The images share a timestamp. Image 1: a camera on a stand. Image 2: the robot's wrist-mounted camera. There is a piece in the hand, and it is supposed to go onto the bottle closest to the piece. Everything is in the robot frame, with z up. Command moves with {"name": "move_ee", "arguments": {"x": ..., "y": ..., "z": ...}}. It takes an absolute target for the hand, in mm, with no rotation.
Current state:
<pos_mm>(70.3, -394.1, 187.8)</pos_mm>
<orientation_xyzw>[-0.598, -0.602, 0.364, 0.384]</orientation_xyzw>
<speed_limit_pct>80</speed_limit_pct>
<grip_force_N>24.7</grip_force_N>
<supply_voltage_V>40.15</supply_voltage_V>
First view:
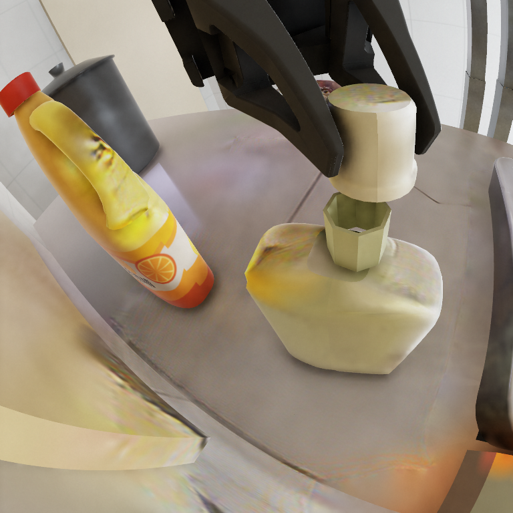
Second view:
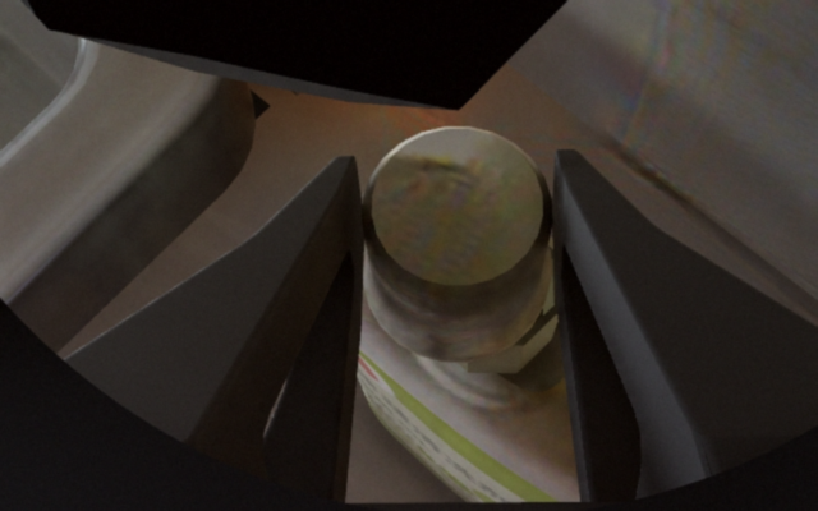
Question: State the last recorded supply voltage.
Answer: 40.15 V
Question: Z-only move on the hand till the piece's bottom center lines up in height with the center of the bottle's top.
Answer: {"name": "move_ee", "arguments": {"x": 70.3, "y": -394.1, "z": 175.1}}
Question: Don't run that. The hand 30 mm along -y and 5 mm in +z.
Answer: {"name": "move_ee", "arguments": {"x": 70.3, "y": -424.1, "z": 192.8}}
